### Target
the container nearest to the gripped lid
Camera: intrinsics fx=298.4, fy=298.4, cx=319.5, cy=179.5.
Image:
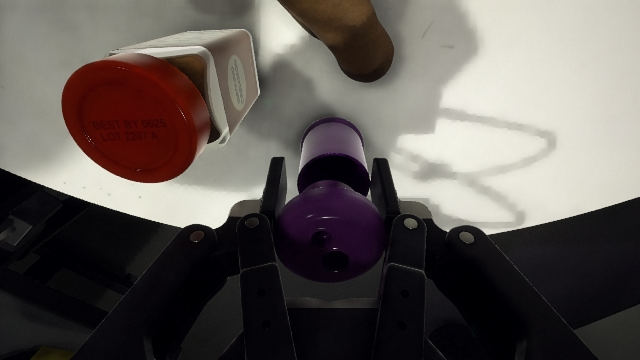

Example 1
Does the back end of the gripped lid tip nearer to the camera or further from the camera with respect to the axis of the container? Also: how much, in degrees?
0°

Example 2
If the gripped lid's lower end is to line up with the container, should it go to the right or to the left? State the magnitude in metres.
Right, 0.0030 m

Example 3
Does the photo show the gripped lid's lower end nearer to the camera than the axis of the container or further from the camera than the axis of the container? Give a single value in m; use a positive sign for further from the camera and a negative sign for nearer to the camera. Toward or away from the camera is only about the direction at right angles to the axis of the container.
-0.0096

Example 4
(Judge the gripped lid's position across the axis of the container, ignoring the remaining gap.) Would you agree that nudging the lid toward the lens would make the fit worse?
Yes
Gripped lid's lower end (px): x=328, y=206
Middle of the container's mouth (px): x=333, y=185
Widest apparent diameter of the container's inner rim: 68 px
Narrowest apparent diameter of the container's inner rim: 57 px
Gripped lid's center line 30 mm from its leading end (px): x=330, y=252
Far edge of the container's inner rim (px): x=333, y=212
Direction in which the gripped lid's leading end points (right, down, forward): [0.00, -0.53, 0.85]
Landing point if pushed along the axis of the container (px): x=328, y=171
